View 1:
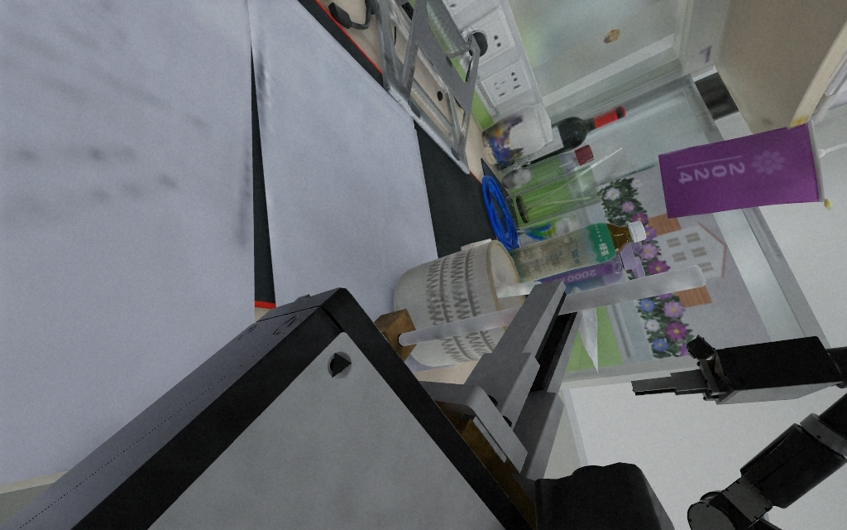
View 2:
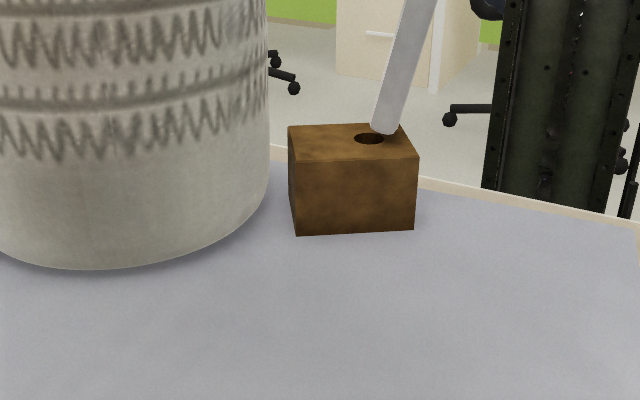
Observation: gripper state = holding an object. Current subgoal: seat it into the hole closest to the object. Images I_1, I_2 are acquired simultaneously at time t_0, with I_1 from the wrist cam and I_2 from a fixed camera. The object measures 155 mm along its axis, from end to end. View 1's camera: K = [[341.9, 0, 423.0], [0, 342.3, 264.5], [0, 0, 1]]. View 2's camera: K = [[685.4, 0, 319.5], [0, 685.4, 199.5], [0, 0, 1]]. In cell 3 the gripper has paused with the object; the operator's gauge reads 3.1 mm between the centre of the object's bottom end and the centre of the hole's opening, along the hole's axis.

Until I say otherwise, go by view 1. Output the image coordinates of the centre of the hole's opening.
(401, 340)
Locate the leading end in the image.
(402, 340)
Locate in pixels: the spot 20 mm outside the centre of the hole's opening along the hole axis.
(427, 334)
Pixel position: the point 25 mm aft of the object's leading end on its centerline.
(431, 333)
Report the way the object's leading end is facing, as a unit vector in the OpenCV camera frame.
[-0.72, 0.29, 0.63]
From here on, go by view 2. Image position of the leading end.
(381, 129)
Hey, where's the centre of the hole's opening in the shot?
(369, 138)
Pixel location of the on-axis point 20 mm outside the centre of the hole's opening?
(372, 68)
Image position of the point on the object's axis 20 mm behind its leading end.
(402, 61)
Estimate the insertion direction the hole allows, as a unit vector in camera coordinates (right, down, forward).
[-0.01, 0.88, 0.47]
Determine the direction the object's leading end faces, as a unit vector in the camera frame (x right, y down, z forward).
[-0.22, 0.83, 0.51]
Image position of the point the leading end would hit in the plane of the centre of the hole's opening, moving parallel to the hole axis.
(381, 140)
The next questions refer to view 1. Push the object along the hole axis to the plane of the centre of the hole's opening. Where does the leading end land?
(398, 340)
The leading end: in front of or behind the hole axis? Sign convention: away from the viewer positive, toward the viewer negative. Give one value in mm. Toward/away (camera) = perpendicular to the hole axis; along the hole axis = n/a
-3.5
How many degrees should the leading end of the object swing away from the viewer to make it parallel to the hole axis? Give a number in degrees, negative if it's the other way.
-13
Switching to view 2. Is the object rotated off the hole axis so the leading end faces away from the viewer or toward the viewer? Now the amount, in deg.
3° away
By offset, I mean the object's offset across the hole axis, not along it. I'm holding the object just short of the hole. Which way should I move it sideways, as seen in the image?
Left.
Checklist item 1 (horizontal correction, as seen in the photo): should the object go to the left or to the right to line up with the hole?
Left
